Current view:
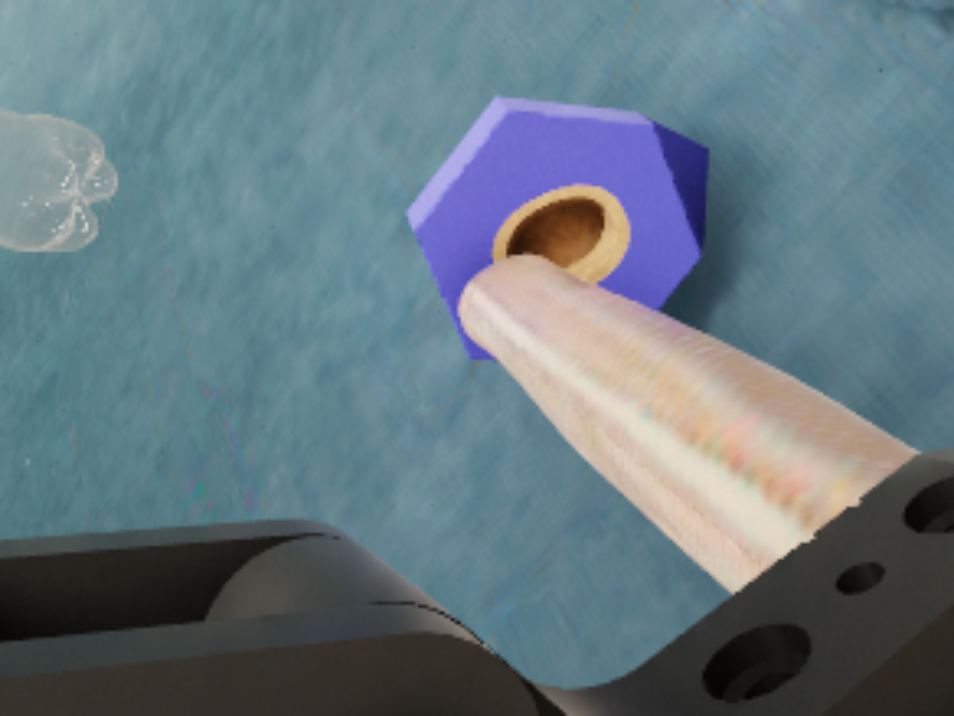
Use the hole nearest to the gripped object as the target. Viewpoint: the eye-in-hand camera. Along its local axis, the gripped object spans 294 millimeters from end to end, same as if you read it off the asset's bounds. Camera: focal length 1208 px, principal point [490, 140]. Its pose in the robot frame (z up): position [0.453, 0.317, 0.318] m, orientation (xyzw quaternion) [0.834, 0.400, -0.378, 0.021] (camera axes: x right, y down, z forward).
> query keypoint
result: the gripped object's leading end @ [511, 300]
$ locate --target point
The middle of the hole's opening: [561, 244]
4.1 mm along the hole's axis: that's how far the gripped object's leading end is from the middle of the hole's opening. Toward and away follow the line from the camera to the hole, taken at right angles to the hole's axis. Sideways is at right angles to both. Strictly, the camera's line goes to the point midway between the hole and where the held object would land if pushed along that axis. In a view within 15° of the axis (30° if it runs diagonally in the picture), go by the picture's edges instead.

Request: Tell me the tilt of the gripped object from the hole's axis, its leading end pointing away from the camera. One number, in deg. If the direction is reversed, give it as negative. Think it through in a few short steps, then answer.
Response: Leading end at [511, 300]
50 mm back along its center line: [553, 331]
If it were straight, that would be at [556, 386]
The difference has a component of 45.0 px towards the camera
At about 4.34 px/mm, that's 45.0 / 4.34 = 10.4 mm
Its back end leans asin(10.4 / 50) = 12° that way, so its leading end points away from the camera
Answer: 12
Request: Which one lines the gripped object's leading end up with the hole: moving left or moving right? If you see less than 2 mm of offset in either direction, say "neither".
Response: right
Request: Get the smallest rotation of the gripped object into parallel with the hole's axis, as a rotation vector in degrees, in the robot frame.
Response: [3, 9, -10]
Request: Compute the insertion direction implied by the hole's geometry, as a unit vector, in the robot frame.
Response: [-0.81, -0.28, -0.51]
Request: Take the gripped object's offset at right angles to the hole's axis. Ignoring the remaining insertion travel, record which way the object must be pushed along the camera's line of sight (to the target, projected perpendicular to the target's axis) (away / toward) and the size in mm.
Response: Toward, 4.1 mm
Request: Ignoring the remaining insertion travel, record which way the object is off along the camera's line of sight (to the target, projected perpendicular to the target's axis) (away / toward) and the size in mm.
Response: Away, 4.1 mm
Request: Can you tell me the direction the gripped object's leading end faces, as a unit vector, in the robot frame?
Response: [-0.67, -0.44, -0.60]
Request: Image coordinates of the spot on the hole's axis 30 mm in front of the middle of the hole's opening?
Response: [591, 285]
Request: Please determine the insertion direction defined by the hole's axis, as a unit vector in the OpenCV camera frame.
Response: [-0.17, -0.23, 0.96]
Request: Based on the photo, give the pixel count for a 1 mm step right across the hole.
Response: 4.0
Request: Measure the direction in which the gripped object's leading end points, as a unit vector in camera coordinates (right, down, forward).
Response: [-0.16, 0.00, 0.99]
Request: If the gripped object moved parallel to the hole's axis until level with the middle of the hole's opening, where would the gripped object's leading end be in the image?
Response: [508, 294]
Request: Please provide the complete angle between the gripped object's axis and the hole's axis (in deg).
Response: 14°
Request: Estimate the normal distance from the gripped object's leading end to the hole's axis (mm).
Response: 18.6 mm
